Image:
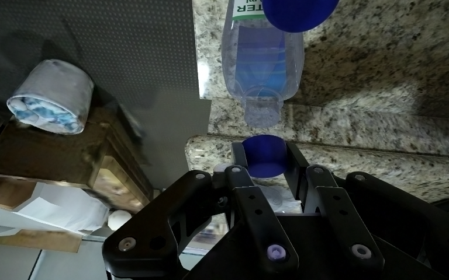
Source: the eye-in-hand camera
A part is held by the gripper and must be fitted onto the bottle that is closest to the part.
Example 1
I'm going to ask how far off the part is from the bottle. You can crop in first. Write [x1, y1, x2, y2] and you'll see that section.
[200, 80, 310, 190]
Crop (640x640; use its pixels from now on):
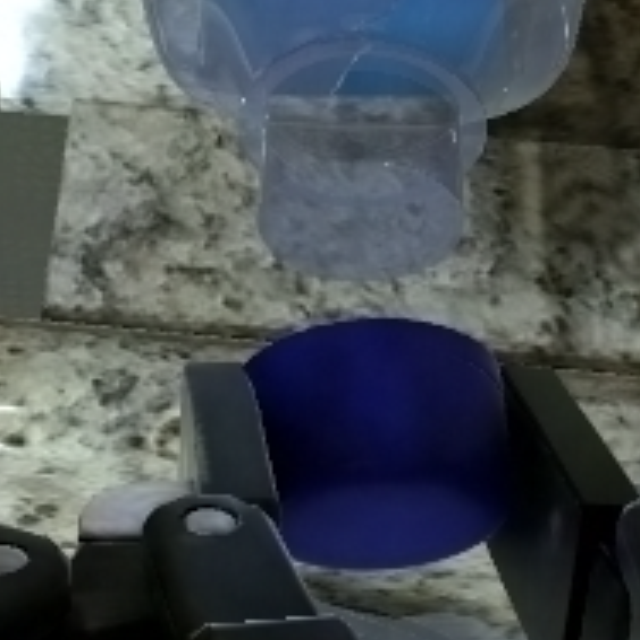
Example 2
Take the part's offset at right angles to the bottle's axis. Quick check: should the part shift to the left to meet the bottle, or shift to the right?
It should shift to the left.
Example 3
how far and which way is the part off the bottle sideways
0.9 mm right
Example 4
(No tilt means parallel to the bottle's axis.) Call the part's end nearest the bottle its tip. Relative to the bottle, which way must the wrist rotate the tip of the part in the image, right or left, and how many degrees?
Right, 5.2 degrees
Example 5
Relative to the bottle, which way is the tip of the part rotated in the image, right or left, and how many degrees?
Left, 5.2 degrees
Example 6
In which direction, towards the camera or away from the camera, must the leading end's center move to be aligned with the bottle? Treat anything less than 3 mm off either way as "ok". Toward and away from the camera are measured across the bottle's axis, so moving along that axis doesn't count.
ok
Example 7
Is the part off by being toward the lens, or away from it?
Away from the lens, 2.4 mm.
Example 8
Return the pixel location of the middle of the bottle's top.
[359, 225]
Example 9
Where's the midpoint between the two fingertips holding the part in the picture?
[358, 438]
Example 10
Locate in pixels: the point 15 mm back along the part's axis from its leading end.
[375, 500]
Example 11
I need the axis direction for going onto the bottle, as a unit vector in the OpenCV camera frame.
[0.09, -0.86, 0.50]
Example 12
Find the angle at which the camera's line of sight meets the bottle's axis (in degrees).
54.7°
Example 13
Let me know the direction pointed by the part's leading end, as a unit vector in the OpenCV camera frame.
[0.00, -0.85, 0.52]
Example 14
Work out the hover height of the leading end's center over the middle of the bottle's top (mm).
21.3 mm
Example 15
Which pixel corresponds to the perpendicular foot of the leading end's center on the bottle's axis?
[356, 374]
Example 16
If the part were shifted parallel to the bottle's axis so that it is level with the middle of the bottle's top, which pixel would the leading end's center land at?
[366, 236]
